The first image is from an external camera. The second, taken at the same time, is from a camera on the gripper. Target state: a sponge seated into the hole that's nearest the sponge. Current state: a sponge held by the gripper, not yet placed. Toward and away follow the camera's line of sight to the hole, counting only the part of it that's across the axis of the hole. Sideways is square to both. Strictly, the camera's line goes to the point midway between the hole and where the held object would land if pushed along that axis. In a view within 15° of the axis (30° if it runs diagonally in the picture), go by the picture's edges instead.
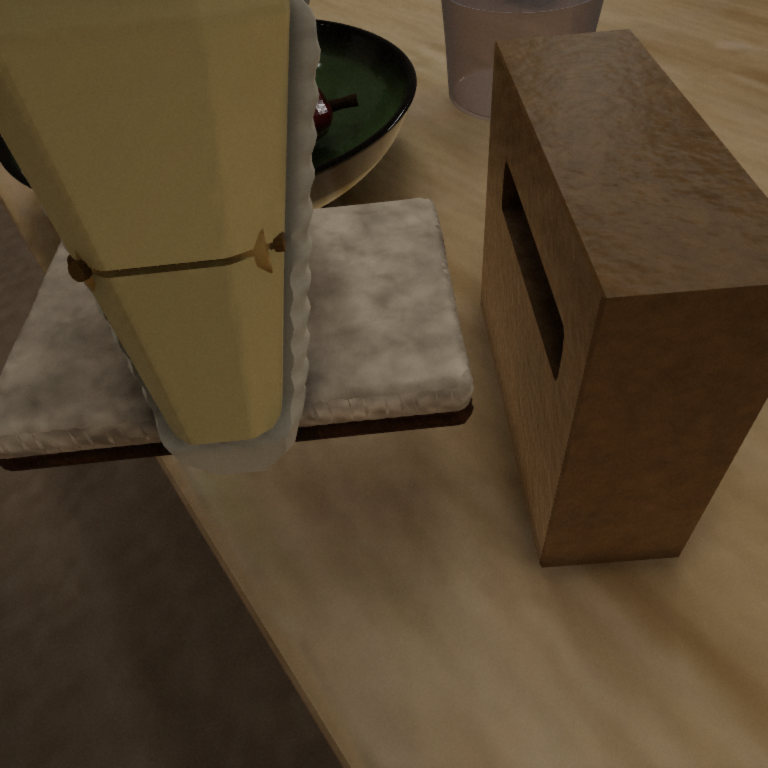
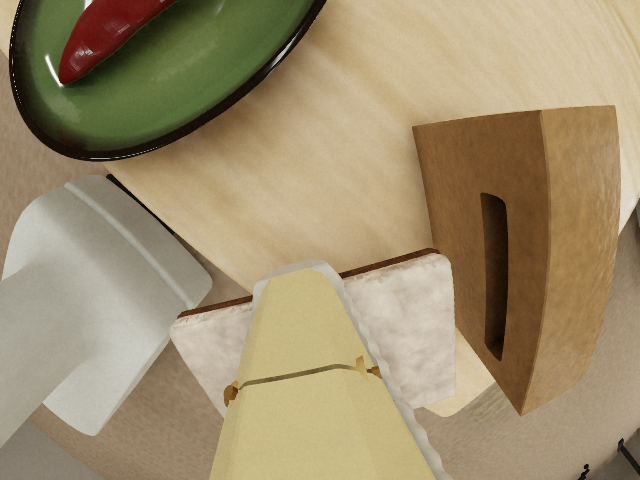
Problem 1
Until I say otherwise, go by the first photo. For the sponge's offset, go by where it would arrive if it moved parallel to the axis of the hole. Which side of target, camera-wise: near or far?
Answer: Near.
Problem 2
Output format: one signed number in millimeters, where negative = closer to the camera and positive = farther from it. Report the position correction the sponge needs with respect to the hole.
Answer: 10
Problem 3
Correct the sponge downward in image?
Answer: No
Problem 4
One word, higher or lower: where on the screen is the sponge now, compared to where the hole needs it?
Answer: lower
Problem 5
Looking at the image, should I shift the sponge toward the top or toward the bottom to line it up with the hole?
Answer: Shift it toward the top of the image.
